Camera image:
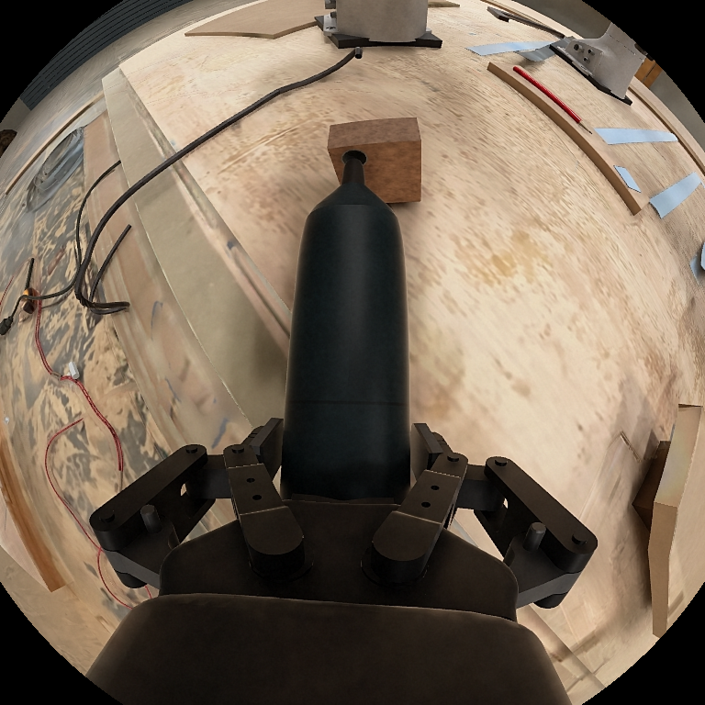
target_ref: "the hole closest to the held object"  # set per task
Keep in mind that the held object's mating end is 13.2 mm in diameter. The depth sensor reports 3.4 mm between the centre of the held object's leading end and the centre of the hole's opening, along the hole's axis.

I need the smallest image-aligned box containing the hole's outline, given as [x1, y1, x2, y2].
[342, 150, 366, 166]

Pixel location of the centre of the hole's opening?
(354, 158)

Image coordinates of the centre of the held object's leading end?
(353, 164)

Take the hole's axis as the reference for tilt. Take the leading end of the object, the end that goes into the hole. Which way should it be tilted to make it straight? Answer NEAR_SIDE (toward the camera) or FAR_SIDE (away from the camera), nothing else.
NEAR_SIDE

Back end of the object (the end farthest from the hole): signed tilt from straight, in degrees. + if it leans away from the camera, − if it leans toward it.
-4°

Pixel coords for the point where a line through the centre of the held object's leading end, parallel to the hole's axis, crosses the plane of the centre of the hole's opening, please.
(353, 160)

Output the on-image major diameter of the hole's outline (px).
24 px

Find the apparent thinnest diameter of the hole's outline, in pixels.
16 px

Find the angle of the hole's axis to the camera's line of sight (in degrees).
42 degrees
